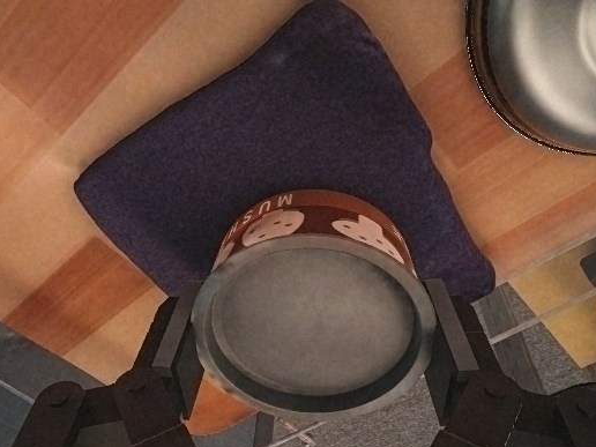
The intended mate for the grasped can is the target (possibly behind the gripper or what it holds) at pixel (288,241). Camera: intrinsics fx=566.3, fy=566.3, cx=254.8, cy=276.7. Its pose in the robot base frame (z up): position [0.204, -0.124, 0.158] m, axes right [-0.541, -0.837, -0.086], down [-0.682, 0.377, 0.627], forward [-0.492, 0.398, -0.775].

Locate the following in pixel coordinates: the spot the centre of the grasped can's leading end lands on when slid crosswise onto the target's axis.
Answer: (287, 251)
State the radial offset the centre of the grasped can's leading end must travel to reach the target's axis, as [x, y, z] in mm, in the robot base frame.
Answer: [12.0, 1.9, 0.0]
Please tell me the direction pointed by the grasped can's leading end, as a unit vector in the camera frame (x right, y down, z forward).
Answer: [0.10, -0.57, 0.81]
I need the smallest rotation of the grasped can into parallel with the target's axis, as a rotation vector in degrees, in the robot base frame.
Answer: [-1, -4, 0]
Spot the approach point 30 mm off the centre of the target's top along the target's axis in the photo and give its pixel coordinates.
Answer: (284, 304)
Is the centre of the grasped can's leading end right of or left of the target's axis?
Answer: Right
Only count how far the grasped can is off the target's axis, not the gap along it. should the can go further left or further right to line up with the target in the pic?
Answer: further left
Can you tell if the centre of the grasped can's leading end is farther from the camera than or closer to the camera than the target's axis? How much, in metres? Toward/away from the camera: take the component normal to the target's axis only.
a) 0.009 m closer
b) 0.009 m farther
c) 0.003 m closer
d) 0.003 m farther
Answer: b
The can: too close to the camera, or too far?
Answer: Too far
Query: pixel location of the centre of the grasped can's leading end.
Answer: (312, 275)
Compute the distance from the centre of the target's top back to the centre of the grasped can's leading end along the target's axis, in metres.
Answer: 0.005
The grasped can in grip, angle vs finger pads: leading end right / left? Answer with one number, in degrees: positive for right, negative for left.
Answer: 0.7
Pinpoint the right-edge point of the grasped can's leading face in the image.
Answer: (410, 280)
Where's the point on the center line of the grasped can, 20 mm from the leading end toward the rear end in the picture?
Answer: (310, 315)
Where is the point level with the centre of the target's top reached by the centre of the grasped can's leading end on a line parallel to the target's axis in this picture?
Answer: (312, 265)
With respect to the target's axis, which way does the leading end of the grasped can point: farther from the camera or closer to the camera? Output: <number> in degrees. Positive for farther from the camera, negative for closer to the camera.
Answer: 3.7
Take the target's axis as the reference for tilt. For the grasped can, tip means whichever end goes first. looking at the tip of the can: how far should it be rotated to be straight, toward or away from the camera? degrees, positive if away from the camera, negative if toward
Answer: -3.7°
